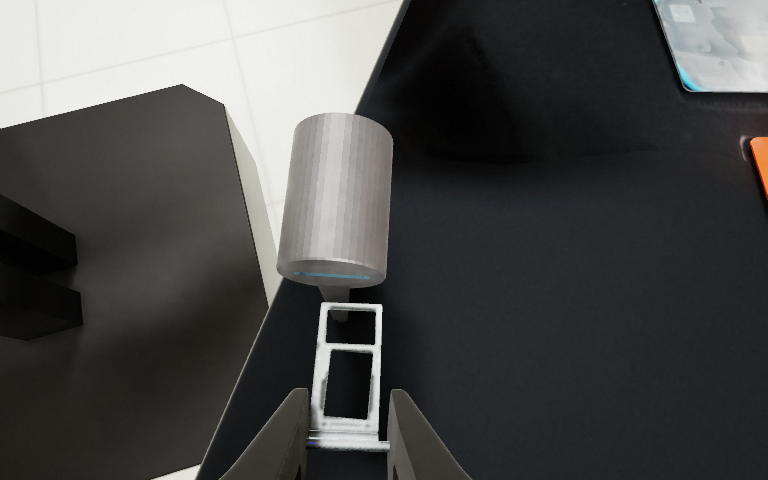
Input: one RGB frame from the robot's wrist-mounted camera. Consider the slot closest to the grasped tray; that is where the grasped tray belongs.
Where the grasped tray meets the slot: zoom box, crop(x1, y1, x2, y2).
crop(190, 140, 500, 450)
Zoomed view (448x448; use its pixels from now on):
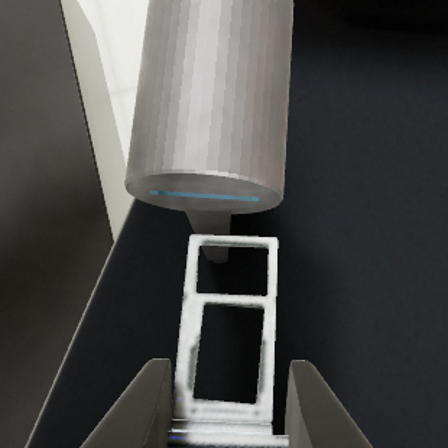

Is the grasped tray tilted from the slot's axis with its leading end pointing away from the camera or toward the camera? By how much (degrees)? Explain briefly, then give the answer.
If it were straight, the grasped tray would be seen about 79° from end-on
It's seen about 71° from end-on
Its rear end leans 79 - 71 = 8° toward the camera, so its leading end points away from the camera
=> away, 8°

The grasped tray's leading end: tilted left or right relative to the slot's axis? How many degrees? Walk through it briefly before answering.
Leading end at (233, 236)
30 mm back along its center line: (223, 429)
If it were straight, that would be at (219, 429)
The difference has a component of 3.5 px right
At about 6.66 px/mm, that's 3.5 / 6.66 = 0.5 mm
Its rear end leans asin(0.5 / 30) = 1° that way, so its leading end points left
=> left, 1°

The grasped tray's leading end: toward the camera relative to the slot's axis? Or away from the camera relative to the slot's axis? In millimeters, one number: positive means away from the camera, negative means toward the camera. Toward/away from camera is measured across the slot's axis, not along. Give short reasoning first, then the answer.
Leading end at (233, 236), slot at (204, 195)
Gap along the axis ≈ 6.3 mm
Pushed straight in, it lands at (236, 199)
Its miss has a component of 1.4 px away from the camera
Scale that way ≈ 1.48 px/mm
Offset = 1.4 / 1.48 = 0.9 mm
=> 0.9
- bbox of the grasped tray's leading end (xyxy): [189, 232, 277, 239]
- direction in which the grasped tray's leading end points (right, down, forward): [0.02, -0.89, 0.45]
